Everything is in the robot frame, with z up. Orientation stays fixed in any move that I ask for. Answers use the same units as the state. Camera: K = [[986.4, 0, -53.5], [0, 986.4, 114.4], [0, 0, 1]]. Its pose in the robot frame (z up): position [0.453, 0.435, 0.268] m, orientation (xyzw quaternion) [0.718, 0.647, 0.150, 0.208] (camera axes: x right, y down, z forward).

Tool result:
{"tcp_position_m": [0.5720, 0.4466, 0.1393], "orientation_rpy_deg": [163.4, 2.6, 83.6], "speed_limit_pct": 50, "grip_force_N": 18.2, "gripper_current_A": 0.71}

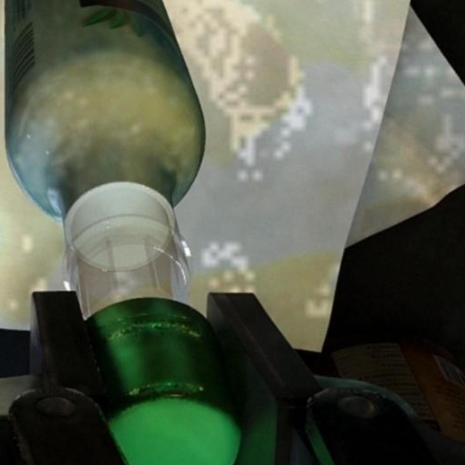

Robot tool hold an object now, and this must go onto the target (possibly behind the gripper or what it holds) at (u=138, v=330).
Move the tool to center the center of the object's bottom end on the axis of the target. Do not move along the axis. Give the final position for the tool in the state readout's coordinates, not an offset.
[0.5796, 0.4477, 0.1393]
